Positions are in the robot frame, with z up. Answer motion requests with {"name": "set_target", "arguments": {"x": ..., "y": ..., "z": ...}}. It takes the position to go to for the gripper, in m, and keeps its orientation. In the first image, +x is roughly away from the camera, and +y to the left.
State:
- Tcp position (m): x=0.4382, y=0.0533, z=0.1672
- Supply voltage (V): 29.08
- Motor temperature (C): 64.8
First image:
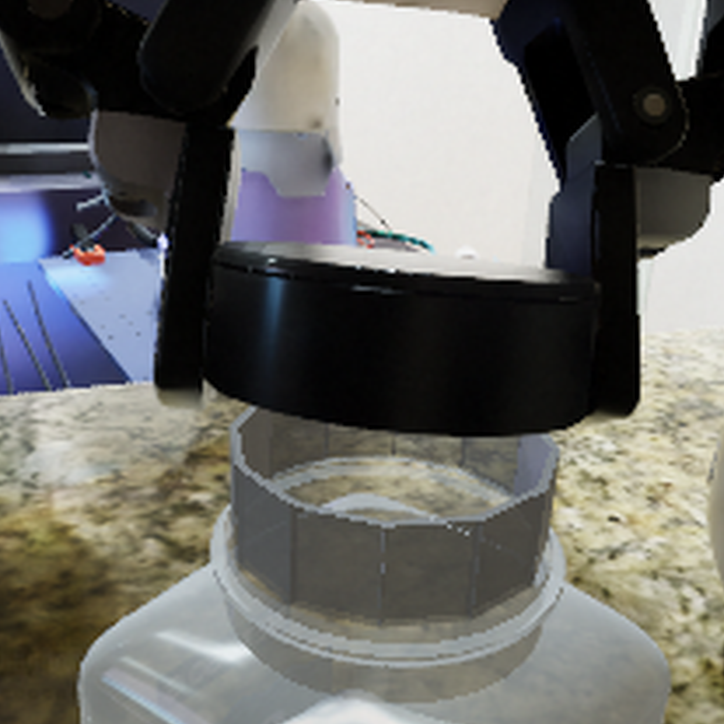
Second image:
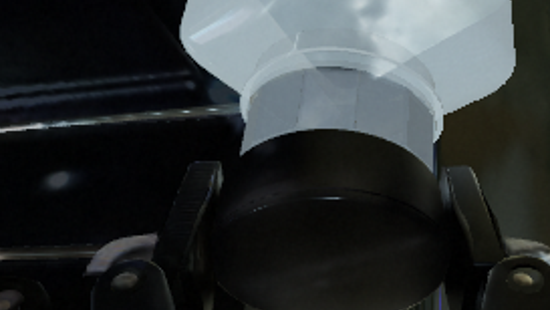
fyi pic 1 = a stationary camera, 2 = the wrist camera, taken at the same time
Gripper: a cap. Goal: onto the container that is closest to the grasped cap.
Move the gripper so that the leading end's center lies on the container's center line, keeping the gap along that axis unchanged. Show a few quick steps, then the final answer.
Now at x=0.4382, y=0.0533, z=0.1672
Move by x=0.0002, y=-0.0004, z=0.0000
x: 0.4382 + 0.0002 = 0.4384
y: 0.0533 - 0.0004 = 0.0529
z: 0.1672 + 0.0000 = 0.1672
Answer: {"name": "set_target", "arguments": {"x": 0.4384, "y": 0.0529, "z": 0.1672}}
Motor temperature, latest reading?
64.8 C
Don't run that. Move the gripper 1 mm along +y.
{"name": "set_target", "arguments": {"x": 0.4382, "y": 0.0543, "z": 0.1672}}
